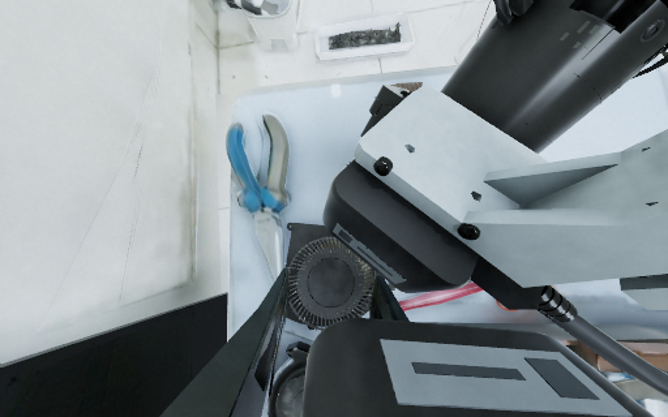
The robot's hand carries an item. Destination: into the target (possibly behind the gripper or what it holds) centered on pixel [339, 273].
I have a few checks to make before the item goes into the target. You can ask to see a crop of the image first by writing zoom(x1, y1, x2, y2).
zoom(250, 200, 430, 380)
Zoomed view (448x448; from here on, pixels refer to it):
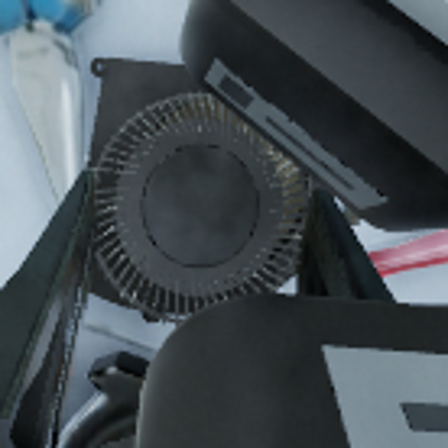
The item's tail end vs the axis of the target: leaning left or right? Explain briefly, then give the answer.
Leading end at (199, 202)
10 mm back along its center line: (202, 205)
If it were straight, that would be at (195, 212)
The difference has a component of 6.3 px right
At about 3.97 px/mm, that's 6.3 / 3.97 = 1.6 mm
Its tail end leans asin(1.6 / 10) = 9° that way, so its leading end points left
Answer: Right
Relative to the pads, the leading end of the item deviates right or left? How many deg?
Can't tell exactly from this view: somewhere between 20° left and 18° right. I'd look again from closer, or from another side.
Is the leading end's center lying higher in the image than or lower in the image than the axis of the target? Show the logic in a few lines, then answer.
Leading end at (199, 202), target at (220, 183)
Gap along the axis ≈ 40.9 mm
Pushed straight in, it lands at (212, 174)
Its miss has a component of 8.6 px toward the top of the picture
Scale that way ≈ 2.93 px/mm
Offset = 8.6 / 2.93 = 2.9 mm
Answer: Higher
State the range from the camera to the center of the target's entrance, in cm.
18.7 cm
